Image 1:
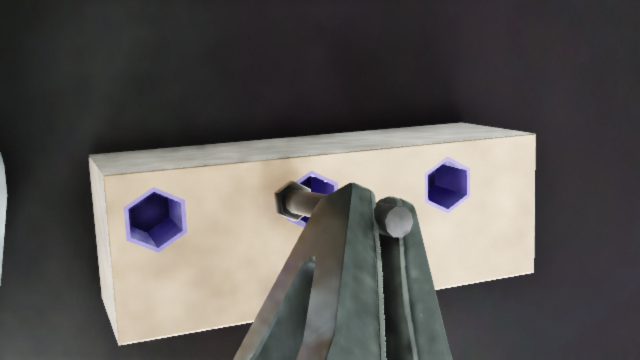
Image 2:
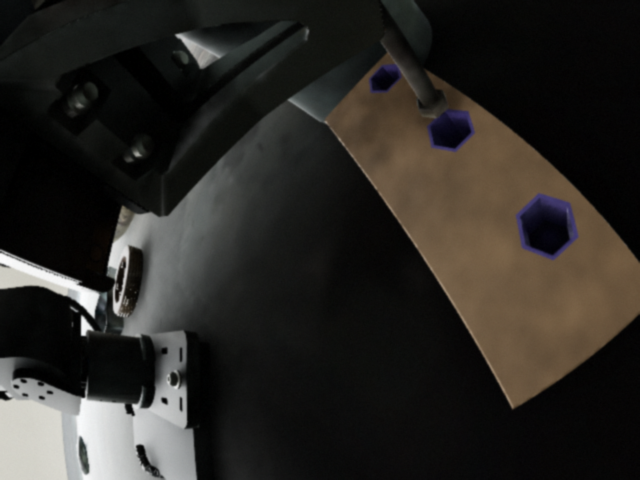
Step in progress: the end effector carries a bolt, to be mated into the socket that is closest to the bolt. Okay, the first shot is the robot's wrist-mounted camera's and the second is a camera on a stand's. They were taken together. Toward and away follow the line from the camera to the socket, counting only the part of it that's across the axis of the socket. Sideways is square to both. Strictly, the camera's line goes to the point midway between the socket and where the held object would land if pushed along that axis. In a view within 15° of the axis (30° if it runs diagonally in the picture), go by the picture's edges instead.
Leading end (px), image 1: [290, 200]
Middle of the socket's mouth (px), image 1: [312, 201]
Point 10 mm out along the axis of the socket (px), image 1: [328, 208]
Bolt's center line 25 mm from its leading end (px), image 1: [333, 208]
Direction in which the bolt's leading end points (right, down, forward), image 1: [-0.39, -0.04, 0.92]
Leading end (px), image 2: [435, 107]
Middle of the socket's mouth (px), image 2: [450, 129]
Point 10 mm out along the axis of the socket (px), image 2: [434, 109]
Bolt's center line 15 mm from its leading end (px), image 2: [414, 72]
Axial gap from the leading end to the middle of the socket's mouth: 3.2 mm
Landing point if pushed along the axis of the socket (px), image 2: [439, 113]
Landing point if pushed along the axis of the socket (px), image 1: [285, 197]
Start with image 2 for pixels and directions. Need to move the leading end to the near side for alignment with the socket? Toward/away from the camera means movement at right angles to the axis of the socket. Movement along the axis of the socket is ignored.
Yes
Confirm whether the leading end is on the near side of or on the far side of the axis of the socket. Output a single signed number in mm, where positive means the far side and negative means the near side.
7.0
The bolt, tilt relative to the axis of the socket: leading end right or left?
Left
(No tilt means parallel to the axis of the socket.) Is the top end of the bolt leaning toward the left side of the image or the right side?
Right side
